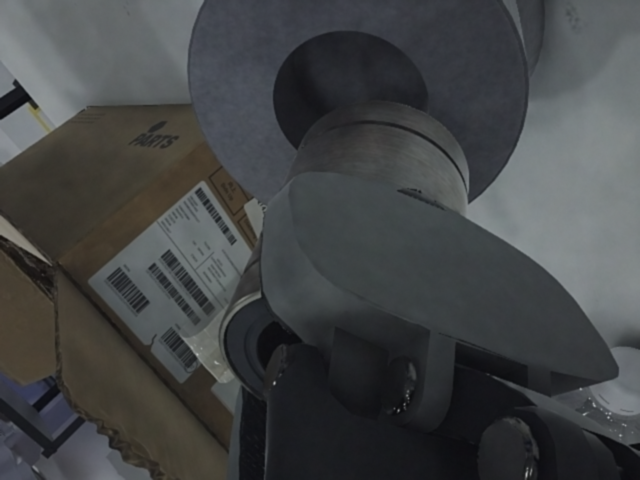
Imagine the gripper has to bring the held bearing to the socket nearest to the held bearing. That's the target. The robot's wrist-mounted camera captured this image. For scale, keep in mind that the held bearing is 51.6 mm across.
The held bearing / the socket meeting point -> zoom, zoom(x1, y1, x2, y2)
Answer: zoom(220, 0, 590, 370)
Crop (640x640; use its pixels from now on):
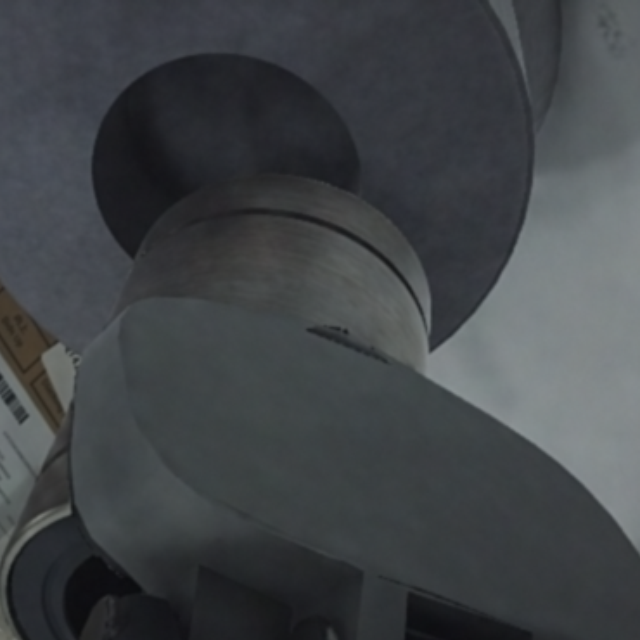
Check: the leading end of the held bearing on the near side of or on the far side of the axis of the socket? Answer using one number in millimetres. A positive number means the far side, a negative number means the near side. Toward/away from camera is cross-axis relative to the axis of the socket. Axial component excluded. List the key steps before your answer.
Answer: Leading end at (277, 307), socket at (223, 187)
Gap along the axis ≈ 31.2 mm
Pushed straight in, it lands at (295, 215)
Its miss has a component of 9.8 px to the far side
Scale that way ≈ 4.54 px/mm
Offset = 9.8 / 4.54 = 2.2 mm
So: +2.2
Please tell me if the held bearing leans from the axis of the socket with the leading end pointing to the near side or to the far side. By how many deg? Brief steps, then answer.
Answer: If it were straight, the held bearing would be seen about 36° from end-on
It's seen about 37° from end-on
Its tail end leans 37 - 36 = 1° to the far side, so its leading end points to the near side
So: Near side, 1 degree
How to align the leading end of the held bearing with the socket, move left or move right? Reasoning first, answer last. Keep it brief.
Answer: Leading end at (277, 307), socket at (223, 187)
Gap along the axis ≈ 31.2 mm
Pushed straight in, it lands at (295, 215)
Its miss has a component of 76.4 px right
Scale that way ≈ 5.11 px/mm
Offset = 76.4 / 5.11 = 15.0 mm
So: Left
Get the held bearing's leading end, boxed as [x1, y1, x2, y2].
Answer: [132, 173, 430, 418]
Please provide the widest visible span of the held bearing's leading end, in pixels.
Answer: 300 px
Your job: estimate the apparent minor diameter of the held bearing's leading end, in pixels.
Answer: 242 px
